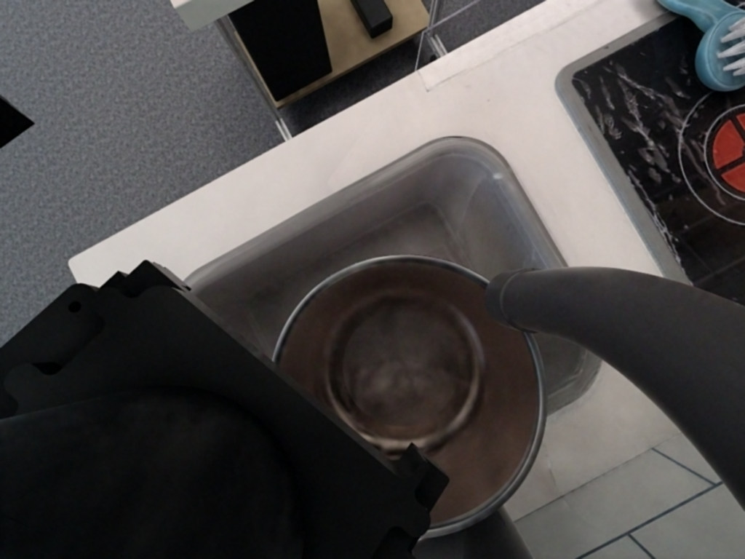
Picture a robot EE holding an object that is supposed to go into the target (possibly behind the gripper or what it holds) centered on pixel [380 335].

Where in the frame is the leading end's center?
(400, 367)

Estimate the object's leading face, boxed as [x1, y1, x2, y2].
[327, 293, 474, 442]

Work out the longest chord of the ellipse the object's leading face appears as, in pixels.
151

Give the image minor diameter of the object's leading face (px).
147

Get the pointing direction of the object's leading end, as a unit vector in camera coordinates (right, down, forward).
[0.05, 0.05, 1.00]

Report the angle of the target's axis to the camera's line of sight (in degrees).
8.1

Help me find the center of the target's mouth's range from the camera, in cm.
19.5 cm

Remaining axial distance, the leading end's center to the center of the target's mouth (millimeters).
Hard to tell when looking along the axis: roughly 0 to 14 mm. A side view would help.

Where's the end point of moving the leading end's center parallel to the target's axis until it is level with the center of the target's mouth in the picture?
(399, 364)

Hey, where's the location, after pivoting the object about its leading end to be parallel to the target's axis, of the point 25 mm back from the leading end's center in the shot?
(403, 379)

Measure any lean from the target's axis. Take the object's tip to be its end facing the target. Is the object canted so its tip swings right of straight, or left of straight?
Right

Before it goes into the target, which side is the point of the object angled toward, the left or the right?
It's angled toward the right.

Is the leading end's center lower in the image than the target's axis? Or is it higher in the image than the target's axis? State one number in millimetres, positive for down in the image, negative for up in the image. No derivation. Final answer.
+17.1

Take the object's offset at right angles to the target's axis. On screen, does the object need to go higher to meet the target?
Yes

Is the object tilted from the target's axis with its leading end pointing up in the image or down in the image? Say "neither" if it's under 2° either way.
neither
